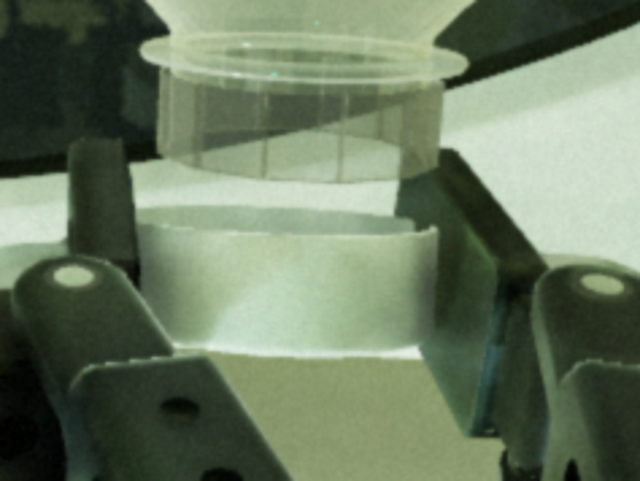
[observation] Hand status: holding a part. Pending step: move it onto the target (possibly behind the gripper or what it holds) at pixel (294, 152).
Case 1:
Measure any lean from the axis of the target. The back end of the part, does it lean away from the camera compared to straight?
No

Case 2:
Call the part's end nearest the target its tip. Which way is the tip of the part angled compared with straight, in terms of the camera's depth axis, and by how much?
Away from the camera, 9.2°

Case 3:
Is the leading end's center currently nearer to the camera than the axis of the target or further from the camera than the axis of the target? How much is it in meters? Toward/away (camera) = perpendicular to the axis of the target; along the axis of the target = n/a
Nearer, 0.0005 m

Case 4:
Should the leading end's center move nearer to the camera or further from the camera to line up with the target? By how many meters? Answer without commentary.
Further, 0.0005 m

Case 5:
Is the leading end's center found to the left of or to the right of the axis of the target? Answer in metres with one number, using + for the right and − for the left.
-0.0021

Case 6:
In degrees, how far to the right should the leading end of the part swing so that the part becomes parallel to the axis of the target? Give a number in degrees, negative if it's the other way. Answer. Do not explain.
1.2

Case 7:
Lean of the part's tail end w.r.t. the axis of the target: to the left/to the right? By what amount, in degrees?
Right, 1.2 degrees
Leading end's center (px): [273, 218]
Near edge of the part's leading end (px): [270, 234]
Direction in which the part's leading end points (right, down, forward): [0.03, -1.00, -0.05]
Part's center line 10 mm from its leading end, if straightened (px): [268, 294]
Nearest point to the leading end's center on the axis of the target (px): [289, 218]
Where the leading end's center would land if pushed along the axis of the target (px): [276, 152]
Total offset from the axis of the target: 0.0022 m
